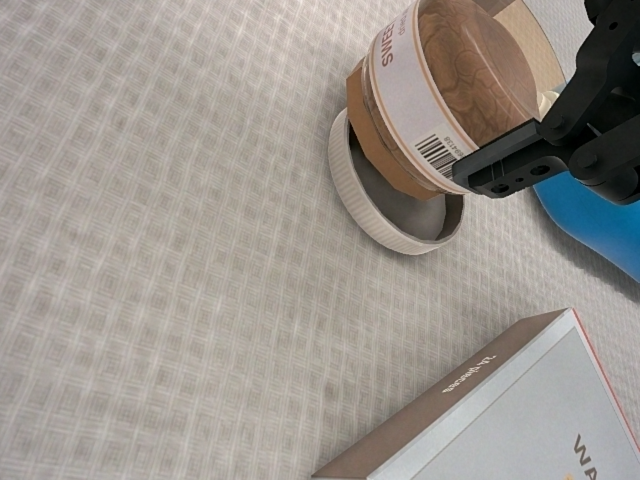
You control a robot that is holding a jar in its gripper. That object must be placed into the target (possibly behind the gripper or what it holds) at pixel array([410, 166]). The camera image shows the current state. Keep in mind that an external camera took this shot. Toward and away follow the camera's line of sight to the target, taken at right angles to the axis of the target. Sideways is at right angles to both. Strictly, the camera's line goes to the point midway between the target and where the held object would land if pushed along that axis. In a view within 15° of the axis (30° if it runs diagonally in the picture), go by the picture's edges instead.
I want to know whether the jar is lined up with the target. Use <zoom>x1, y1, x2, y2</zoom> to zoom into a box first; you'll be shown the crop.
<zoom>240, 0, 590, 350</zoom>
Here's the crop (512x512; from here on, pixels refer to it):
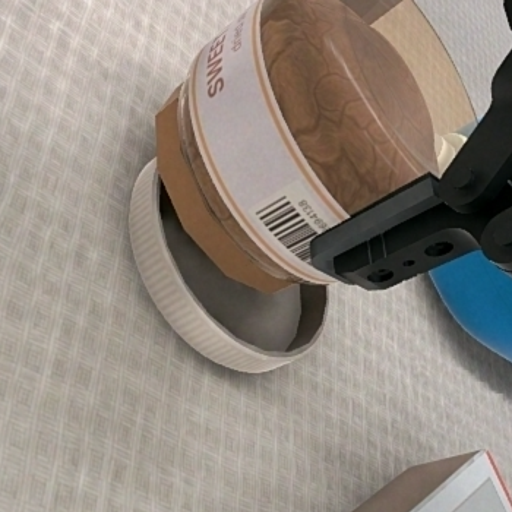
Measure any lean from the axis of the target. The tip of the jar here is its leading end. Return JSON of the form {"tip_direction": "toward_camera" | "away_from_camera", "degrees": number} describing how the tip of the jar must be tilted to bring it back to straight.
{"tip_direction": "away_from_camera", "degrees": 2}
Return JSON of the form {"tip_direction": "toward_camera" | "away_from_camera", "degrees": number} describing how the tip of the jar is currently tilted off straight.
{"tip_direction": "toward_camera", "degrees": 2}
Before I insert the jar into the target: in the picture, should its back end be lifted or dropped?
Lifted
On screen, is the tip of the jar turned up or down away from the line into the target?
up
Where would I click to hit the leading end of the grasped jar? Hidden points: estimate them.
[239, 187]
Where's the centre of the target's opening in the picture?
[249, 242]
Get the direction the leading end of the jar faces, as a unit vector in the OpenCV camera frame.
[-0.62, 0.31, 0.72]
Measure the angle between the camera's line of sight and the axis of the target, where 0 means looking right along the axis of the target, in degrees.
56
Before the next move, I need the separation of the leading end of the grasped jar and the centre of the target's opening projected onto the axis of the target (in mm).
5
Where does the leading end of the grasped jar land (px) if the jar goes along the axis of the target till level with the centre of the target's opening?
[229, 194]
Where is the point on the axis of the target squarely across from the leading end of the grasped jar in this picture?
[259, 236]
